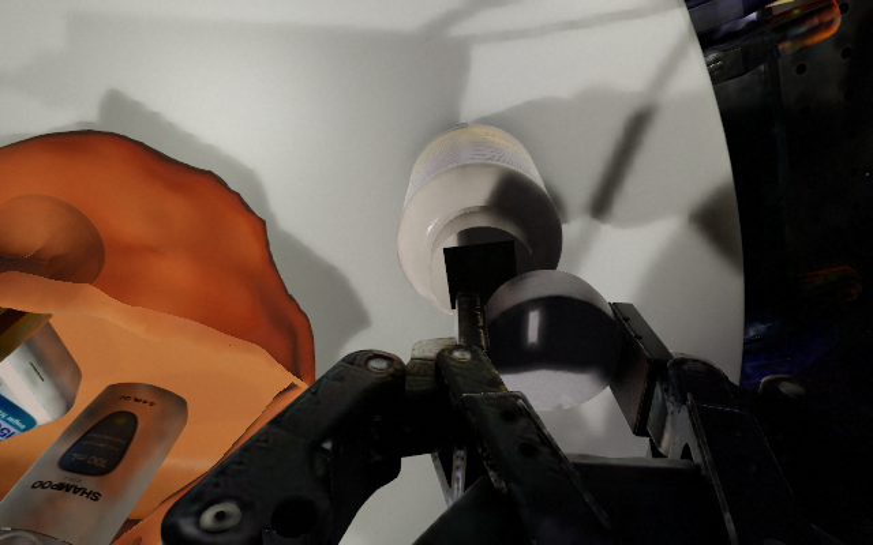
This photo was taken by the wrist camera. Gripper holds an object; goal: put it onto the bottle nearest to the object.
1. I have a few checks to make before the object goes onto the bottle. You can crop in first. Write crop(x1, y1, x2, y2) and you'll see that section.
crop(300, 165, 680, 545)
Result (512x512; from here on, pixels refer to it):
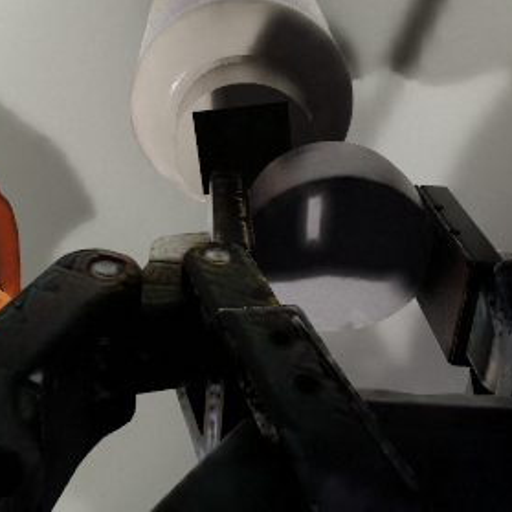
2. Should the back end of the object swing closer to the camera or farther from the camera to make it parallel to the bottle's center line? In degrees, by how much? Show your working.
If it were straight, the object would be seen about 32° from end-on
It's seen about 35° from end-on
Its back end leans 35 - 32 = 3° farther from the camera, so its leading end points closer to the camera
=> 3° closer
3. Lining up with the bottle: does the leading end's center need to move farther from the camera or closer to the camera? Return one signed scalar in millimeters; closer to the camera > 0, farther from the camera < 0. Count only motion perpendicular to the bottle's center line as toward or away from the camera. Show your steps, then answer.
Leading end at (327, 213), bottle at (244, 149)
Gap along the axis ≈ 7.3 mm
Pushed straight on, it lands at (323, 196)
Its miss has a component of 60.6 px farther from the camera
Scale that way ≈ 3.9 px/mm
Offset = 60.6 / 3.9 = 15.5 mm
=> 15.5
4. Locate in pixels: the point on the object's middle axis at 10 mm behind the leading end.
(332, 239)
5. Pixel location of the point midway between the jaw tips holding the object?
(322, 218)
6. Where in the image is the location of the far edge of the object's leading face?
(338, 276)
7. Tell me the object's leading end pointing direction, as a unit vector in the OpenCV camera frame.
[0.06, -0.49, 0.87]
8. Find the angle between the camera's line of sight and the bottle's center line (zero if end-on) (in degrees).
26
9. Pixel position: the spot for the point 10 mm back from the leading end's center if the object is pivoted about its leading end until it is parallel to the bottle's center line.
(334, 237)
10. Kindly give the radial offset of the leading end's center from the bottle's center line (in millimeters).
21.9
